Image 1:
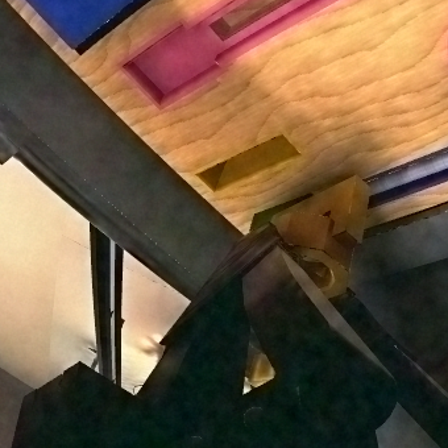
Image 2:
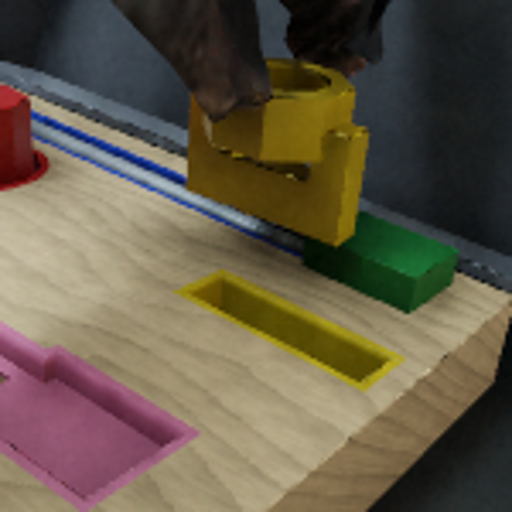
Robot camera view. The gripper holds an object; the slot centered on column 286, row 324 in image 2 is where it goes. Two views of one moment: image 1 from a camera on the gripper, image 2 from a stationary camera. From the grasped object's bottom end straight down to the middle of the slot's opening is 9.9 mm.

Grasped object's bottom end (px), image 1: [319, 202]
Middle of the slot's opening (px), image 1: [246, 165]
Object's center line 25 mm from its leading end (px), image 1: [303, 266]
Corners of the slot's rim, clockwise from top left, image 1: [196, 174], [282, 135], [301, 155], [215, 191]
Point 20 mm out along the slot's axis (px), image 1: [229, 211]
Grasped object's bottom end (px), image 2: [267, 212]
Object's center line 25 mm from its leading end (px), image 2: [279, 91]
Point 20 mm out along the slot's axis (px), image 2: [299, 222]
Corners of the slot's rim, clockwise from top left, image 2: [187, 291], [223, 275], [391, 358], [360, 381]
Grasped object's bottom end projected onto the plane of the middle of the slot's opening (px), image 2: [262, 256]
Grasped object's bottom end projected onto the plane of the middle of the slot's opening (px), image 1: [324, 179]
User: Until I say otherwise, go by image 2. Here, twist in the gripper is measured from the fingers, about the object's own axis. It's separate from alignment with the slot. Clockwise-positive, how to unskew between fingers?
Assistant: +4.9°
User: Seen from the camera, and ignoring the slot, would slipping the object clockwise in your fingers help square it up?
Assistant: Yes
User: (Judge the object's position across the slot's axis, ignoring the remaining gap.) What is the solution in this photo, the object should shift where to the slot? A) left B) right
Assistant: B
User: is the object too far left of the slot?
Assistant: yes
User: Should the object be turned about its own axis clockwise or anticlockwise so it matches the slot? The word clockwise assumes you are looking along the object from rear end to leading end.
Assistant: Clockwise
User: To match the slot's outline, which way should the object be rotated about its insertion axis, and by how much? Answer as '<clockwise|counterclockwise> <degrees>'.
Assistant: clockwise 5.9
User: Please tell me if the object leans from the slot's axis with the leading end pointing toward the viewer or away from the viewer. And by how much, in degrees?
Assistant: Away, 1.1°
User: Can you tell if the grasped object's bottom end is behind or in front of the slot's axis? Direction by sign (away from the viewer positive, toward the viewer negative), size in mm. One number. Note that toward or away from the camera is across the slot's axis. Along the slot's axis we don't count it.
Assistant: 25.4
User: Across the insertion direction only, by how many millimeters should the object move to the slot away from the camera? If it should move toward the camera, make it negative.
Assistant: -25.4 mm
